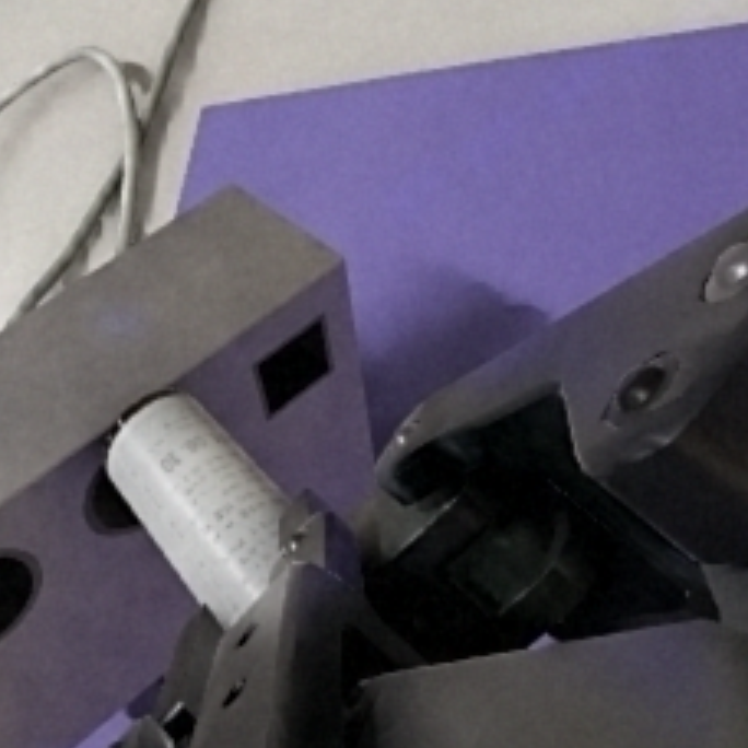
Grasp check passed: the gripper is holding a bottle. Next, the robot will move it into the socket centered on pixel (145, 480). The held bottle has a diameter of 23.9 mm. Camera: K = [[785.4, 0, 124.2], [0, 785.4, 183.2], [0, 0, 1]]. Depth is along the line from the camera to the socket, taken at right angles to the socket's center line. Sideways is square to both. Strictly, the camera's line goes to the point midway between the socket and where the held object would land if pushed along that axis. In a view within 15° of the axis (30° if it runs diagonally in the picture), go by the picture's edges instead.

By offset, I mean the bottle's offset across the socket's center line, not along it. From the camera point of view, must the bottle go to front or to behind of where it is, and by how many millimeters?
To behind, 21 mm
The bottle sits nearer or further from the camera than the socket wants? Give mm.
Nearer, 21 mm.
